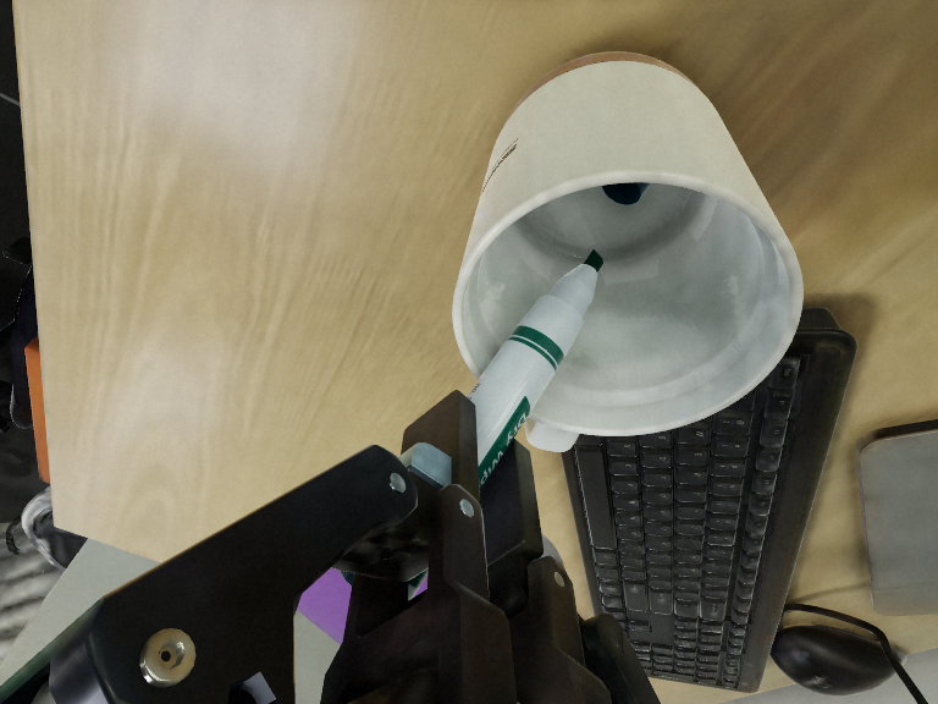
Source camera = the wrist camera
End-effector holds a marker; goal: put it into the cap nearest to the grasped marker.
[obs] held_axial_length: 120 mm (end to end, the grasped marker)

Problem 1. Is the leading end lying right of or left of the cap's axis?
Right

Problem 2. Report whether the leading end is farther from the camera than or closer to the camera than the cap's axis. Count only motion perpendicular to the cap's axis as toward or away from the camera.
Farther

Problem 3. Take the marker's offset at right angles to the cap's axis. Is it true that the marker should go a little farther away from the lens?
No

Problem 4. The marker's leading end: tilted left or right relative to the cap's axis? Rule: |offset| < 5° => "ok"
ok
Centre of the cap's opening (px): (620, 188)
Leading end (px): (597, 252)
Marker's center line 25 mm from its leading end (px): (557, 311)
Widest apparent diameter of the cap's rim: 40 px
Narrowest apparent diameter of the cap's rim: 28 px
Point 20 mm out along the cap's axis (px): (591, 232)
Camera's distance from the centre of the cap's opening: 19.3 cm
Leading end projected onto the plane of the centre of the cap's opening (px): (628, 205)
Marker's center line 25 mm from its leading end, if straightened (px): (559, 311)
